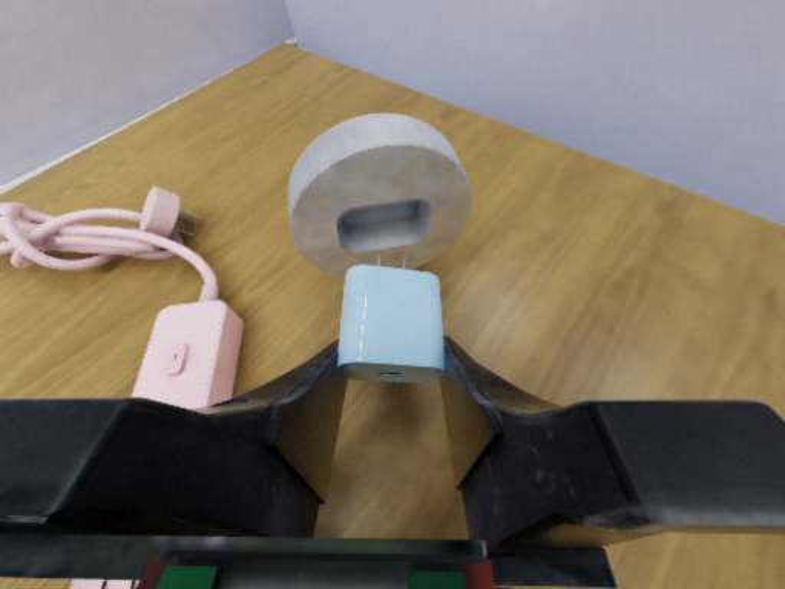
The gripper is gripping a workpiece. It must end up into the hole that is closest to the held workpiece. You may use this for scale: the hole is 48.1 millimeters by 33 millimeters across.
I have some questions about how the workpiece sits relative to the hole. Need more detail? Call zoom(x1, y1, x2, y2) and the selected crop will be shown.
zoom(270, 100, 530, 360)
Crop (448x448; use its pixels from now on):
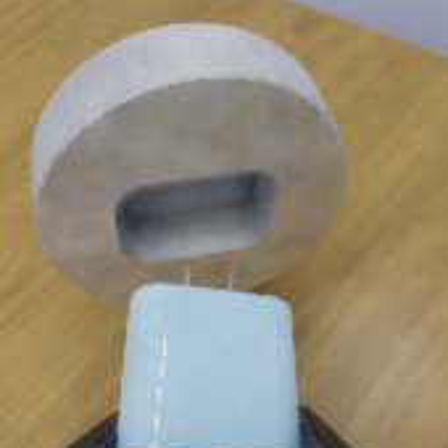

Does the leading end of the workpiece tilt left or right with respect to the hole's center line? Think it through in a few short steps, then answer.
Leading end at (208, 268)
50 mm back along its center line: (206, 436)
If it were straight, that would be at (253, 428)
The difference has a component of 47.4 px left
At about 4.12 px/mm, that's 47.4 / 4.12 = 11.5 mm
Its tail end leans asin(11.5 / 50) = 13° that way, so its leading end points right
So: Right

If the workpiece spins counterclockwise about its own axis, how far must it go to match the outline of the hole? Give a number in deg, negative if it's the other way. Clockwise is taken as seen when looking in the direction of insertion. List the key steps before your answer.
Across its leading end, its midline runs from (184, 265) to (232, 271)
Matched to the hole, that would run from (184, 267) to (233, 268)
So it's rolled about 10° clockwise
So: 10

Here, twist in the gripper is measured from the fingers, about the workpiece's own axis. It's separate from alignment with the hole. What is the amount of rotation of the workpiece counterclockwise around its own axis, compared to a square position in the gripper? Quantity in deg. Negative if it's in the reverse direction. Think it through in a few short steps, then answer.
Across its leading end, its midline runs from (184, 265) to (232, 271)
Square in the fingers, that would run from (184, 268) to (233, 267)
So it's rolled about 14° clockwise
So: -14

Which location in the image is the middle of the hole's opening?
(197, 220)

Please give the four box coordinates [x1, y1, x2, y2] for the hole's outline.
[115, 170, 277, 262]

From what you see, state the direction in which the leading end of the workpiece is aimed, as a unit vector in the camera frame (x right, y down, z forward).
[0.01, -0.88, 0.48]

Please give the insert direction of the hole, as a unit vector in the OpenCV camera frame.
[-0.22, -0.84, 0.50]

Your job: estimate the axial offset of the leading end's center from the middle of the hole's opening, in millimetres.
16.7 mm

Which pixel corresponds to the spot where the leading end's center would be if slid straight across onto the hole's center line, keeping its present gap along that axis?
(209, 262)

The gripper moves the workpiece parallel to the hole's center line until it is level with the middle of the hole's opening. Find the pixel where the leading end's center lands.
(197, 225)

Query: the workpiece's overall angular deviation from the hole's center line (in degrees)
13°
